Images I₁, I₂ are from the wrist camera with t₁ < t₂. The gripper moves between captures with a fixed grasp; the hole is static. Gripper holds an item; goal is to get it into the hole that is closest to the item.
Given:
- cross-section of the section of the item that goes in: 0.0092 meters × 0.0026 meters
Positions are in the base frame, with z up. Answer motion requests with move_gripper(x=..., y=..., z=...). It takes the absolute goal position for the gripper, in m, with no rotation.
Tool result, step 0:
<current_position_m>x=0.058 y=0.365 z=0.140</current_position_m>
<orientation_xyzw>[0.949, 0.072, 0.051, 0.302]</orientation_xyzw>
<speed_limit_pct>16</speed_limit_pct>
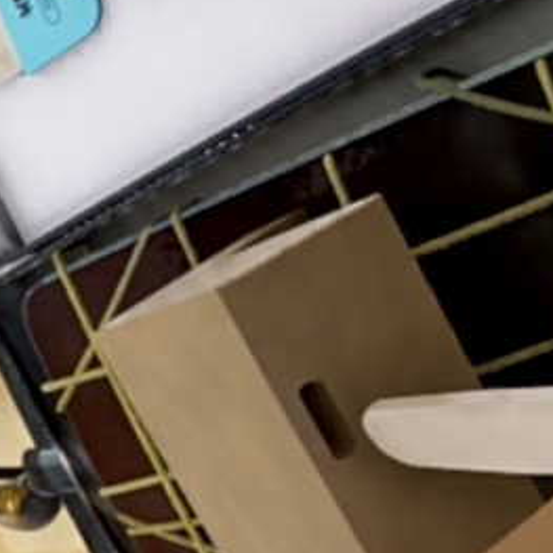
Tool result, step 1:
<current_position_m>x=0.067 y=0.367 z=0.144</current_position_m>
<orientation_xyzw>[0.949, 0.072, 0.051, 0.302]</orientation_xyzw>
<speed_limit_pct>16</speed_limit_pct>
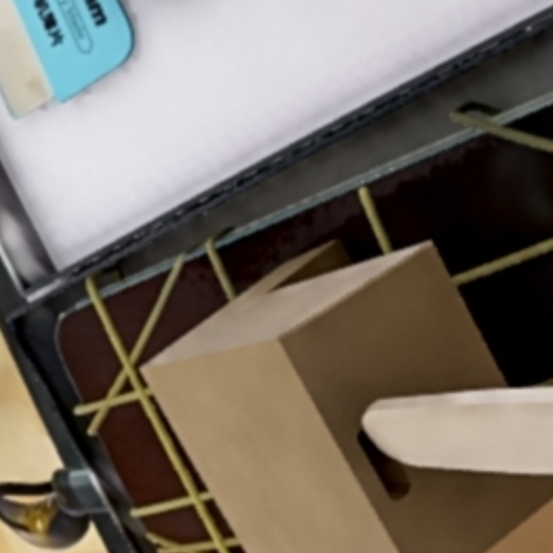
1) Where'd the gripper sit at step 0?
x=0.058 y=0.365 z=0.140
